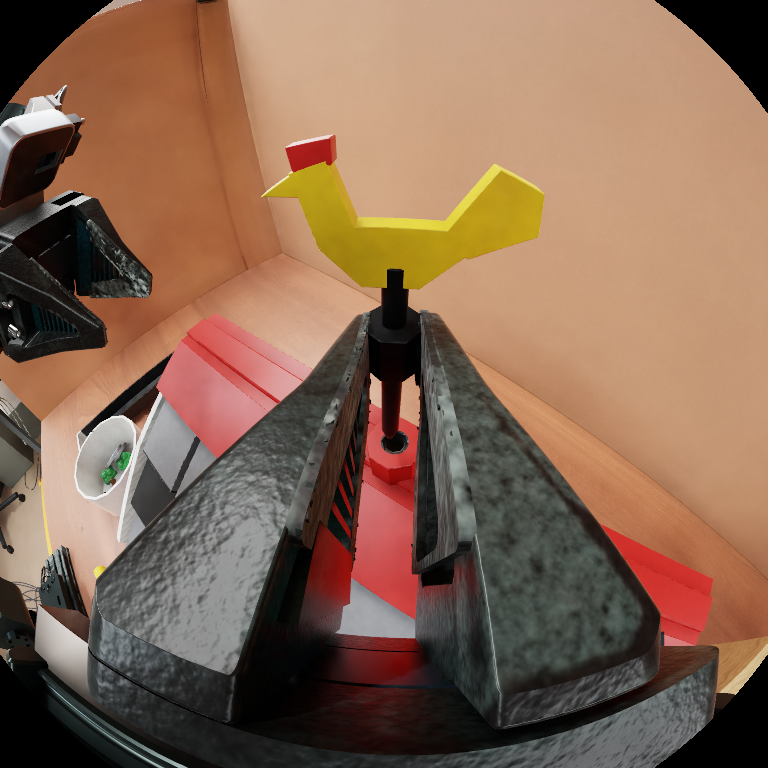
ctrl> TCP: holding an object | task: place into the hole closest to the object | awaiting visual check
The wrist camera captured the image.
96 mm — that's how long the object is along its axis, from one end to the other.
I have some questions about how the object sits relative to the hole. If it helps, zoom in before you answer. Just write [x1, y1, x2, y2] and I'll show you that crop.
[340, 370, 460, 490]
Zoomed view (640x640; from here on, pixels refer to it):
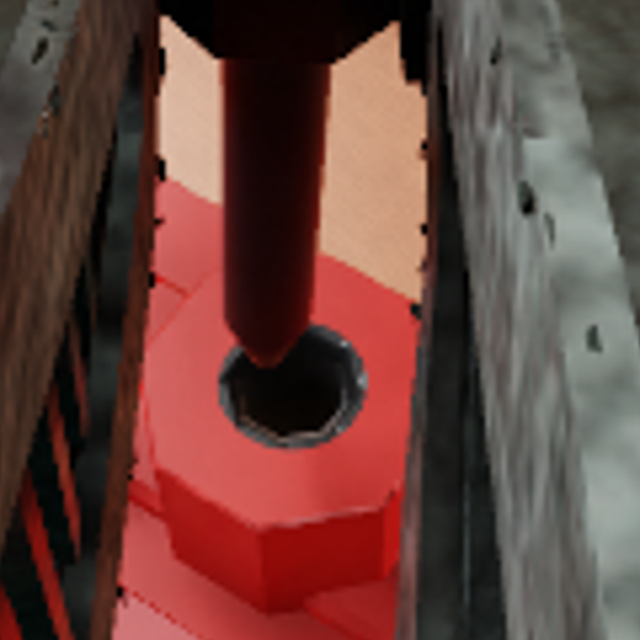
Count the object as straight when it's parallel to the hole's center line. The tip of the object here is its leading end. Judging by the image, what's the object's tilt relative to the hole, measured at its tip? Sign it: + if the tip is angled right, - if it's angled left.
-3.7°
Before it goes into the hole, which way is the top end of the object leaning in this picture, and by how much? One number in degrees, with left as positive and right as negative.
-3.7°
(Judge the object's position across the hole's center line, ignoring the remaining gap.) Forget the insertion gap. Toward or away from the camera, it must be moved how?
Away from the camera
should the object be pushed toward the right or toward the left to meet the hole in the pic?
toward the right
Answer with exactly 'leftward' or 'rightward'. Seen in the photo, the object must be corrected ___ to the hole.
rightward
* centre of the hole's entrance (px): x=292, y=384
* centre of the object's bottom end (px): x=265, y=352
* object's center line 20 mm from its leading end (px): x=271, y=185
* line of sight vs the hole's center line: 28.8 degrees
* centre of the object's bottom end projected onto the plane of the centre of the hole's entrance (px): x=270, y=406
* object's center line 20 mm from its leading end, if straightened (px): x=250, y=183
